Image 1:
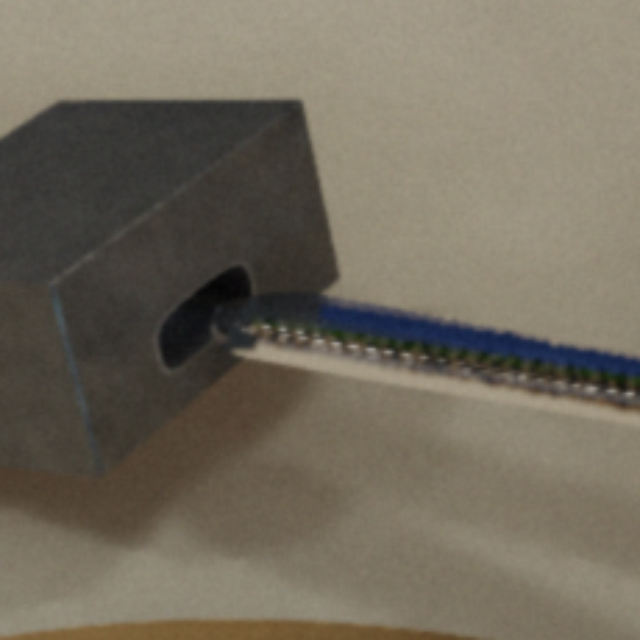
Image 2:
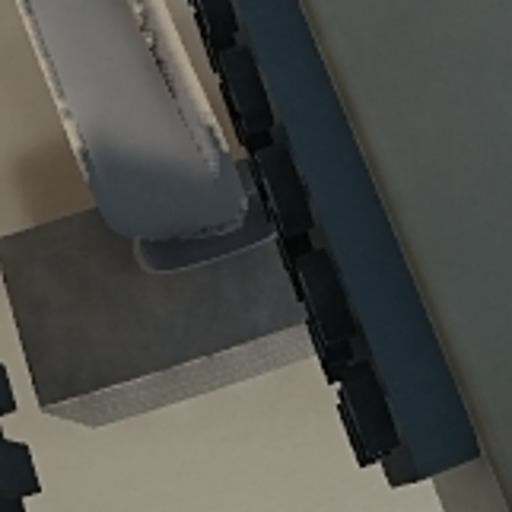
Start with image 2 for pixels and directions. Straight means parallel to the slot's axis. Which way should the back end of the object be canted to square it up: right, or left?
It should be canted right.

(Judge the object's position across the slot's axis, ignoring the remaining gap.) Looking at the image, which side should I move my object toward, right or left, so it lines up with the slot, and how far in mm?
Right, 3.9 mm

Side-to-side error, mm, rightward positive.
-3.9 mm

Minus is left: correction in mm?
3.9 mm

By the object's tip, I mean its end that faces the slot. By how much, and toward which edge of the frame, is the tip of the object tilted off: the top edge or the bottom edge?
7° toward the bottom edge

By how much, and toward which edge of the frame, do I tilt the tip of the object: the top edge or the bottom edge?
7° toward the top edge
